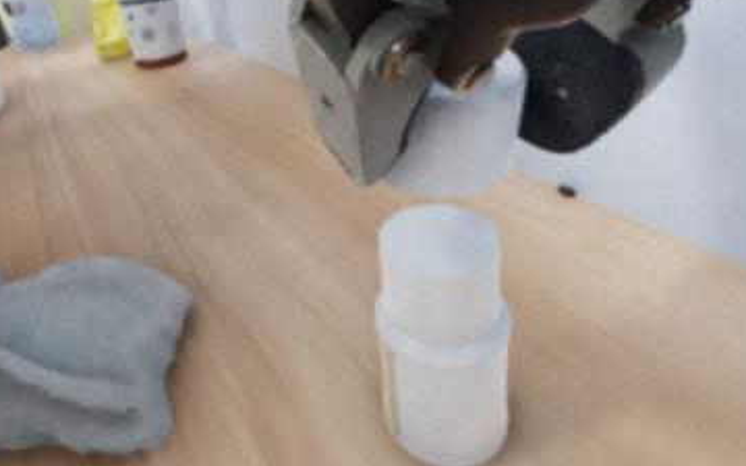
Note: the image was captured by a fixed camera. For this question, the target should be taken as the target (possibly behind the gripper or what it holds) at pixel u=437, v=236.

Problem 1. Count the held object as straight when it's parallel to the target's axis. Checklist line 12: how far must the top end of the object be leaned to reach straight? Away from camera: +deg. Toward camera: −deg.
8°

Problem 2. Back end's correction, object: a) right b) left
b

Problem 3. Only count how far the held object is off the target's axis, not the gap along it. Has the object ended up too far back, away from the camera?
No

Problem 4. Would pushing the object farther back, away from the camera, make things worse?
No

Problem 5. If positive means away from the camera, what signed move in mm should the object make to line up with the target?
+4.3 mm
